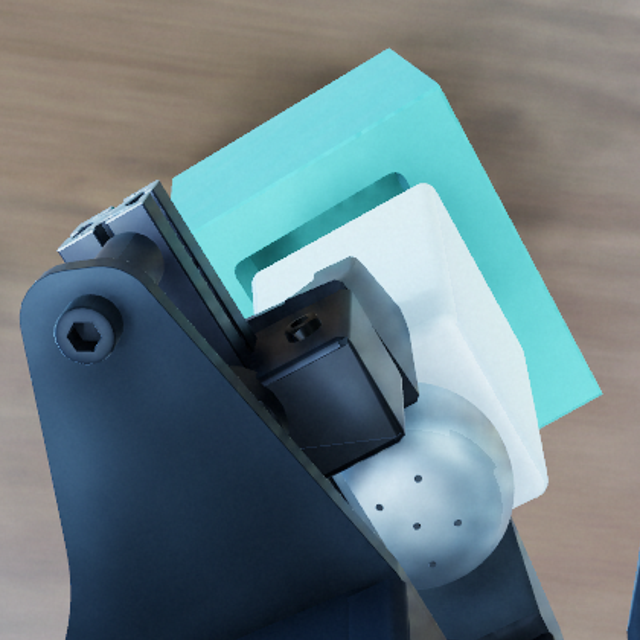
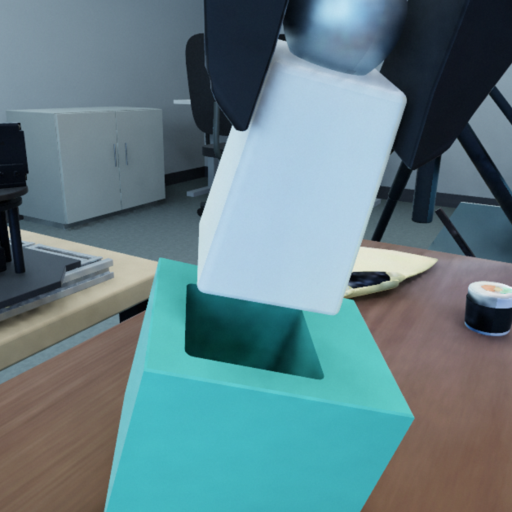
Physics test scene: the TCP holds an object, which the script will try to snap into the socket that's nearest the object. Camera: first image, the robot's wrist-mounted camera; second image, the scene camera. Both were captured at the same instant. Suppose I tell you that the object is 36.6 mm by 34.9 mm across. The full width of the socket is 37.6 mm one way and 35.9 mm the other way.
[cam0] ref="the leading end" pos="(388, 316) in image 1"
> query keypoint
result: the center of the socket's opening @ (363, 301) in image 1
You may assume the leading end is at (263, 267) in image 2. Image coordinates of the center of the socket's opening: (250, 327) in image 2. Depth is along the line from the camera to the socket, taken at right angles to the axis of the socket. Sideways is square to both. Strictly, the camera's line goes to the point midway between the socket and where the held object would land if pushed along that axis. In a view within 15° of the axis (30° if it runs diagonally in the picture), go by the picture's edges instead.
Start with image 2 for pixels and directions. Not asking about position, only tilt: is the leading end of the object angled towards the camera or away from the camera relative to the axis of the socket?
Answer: Away
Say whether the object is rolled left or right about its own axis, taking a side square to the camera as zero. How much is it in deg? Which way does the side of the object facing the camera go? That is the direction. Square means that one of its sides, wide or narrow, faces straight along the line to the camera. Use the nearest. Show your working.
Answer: Across its leading end, its midline runs from (197, 255) to (325, 279)
Square to the camera, that would run from (199, 246) to (326, 288)
So it's rolled about 15° right
=> 15 deg right
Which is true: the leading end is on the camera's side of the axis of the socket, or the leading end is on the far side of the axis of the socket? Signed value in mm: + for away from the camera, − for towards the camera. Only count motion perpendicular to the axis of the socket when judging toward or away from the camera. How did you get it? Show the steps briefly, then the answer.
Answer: Image 2: leading end at (263, 267), socket at (250, 327)
Image 1: leading end at (388, 316), socket at (363, 301)
Let g be the gap along the axis, d the offset away from image 2's camera, and s the offset to the right in image 2
s ≈ -2.4 mm
In image 2 it looks 16.5 mm out along the axis: 0.85 g + 0.53 d = 16.5
In image 1 it looks 3.0 mm across the axis (right is positive): 0.99 d - 0.15 s = 3.0
Solving: g = 17.7 mm, d = 2.7 mm
=> 2.7
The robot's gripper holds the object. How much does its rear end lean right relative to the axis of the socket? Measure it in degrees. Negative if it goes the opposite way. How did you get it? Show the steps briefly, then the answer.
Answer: Leading end at (263, 267)
50 mm back along its center line: (324, 86)
If it were straight, that would be at (328, 83)
The difference has a component of 2.9 px left
At about 4.39 px/mm, that's 2.9 / 4.39 = 0.7 mm
Its rear end leans asin(0.7 / 50) = 1° that way, so its leading end points right
=> -1
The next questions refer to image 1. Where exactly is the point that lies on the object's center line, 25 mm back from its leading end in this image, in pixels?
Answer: (395, 370)
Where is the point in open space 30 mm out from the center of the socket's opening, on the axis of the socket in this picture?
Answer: (387, 357)
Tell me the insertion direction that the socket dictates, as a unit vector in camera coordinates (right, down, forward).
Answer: [-0.08, -0.35, 0.93]
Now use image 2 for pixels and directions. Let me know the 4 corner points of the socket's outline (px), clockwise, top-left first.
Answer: (186, 282), (300, 306), (325, 381), (184, 355)
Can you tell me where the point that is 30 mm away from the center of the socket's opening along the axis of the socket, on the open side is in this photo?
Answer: (284, 234)
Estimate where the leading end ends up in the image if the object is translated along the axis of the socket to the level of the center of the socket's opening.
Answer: (244, 320)
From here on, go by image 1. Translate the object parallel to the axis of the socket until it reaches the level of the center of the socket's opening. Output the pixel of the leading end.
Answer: (374, 286)
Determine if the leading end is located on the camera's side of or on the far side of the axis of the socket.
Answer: Camera's side
